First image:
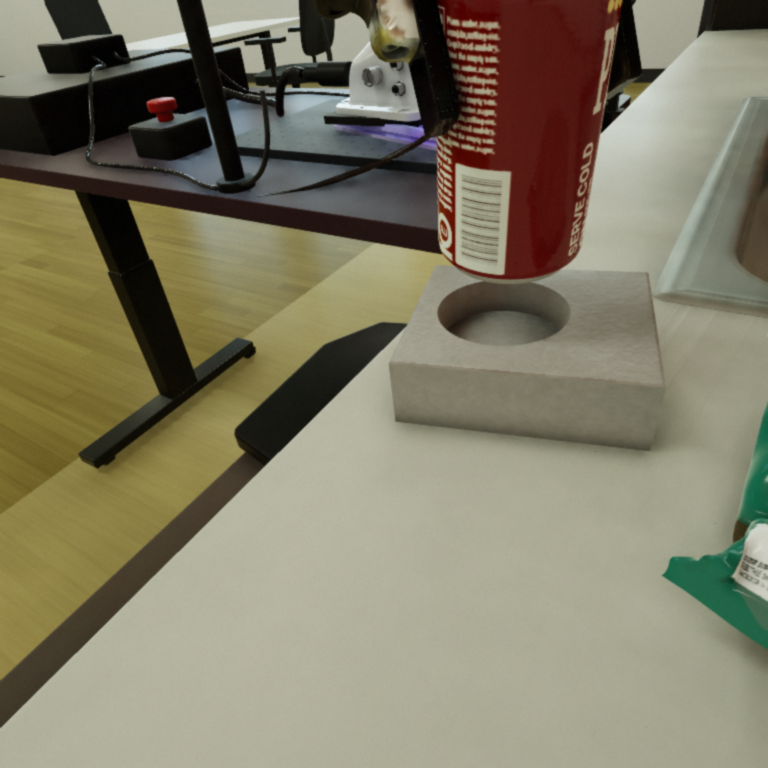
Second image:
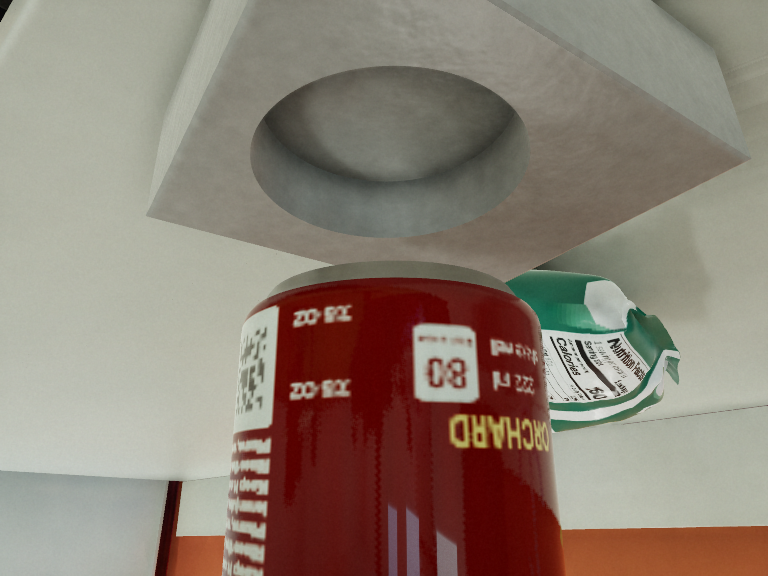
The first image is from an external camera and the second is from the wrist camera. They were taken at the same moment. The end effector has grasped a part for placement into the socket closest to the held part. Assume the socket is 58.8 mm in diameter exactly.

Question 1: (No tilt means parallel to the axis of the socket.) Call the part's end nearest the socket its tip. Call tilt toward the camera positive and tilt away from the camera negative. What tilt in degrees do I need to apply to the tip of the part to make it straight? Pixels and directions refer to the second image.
-5°
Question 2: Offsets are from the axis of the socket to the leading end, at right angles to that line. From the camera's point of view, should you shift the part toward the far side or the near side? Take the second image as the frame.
The near side
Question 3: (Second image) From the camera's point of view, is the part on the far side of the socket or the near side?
The far side
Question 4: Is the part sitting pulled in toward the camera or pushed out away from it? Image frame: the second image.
Pushed out away from the camera, 4.1 mm.
